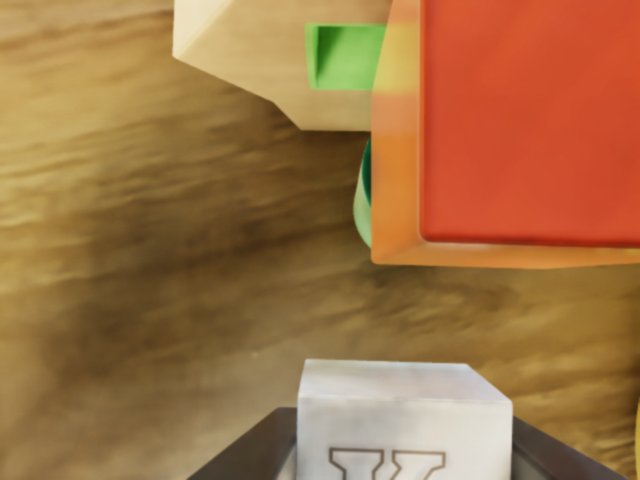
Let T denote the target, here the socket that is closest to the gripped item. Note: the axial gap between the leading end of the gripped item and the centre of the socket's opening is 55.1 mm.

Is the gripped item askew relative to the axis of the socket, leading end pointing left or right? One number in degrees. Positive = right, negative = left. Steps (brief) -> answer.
Leading end at (394, 376)
10 mm back along its center line: (392, 438)
If it were straight, that would be at (393, 439)
The difference has a component of 1.0 px left
At about 6.28 px/mm, that's 1.0 / 6.28 = 0.2 mm
Its back end leans asin(0.2 / 10) = 1° that way, so its leading end points right
Answer: 1
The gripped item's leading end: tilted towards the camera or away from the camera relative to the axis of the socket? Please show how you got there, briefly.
If it were straight, the gripped item would be seen about 97° from end-on
It's seen about 101° from end-on
Its back end leans 101 - 97 = 4° away from the camera, so its leading end points towards the camera
Answer: towards
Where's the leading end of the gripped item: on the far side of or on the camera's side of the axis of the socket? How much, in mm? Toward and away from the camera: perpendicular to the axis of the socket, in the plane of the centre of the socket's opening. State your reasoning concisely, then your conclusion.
Leading end at (394, 376), socket at (399, 61)
Gap along the axis ≈ 55.1 mm
Pushed straight in, it lands at (397, 43)
Its miss has a component of 18.4 px towards the camera
Scale that way ≈ 2.09 px/mm
Offset = 18.4 / 2.09 = 8.8 mm
Answer: camera's side, 8.8 mm
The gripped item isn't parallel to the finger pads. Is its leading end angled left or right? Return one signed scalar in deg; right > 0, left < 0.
0
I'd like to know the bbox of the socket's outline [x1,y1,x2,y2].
[310, 25, 510, 89]
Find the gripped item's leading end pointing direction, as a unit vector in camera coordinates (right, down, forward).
[0.03, -1.00, 0.02]
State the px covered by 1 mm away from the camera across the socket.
1.9
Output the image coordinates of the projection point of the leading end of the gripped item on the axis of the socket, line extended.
(396, 369)
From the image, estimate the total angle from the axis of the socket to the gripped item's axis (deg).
4°
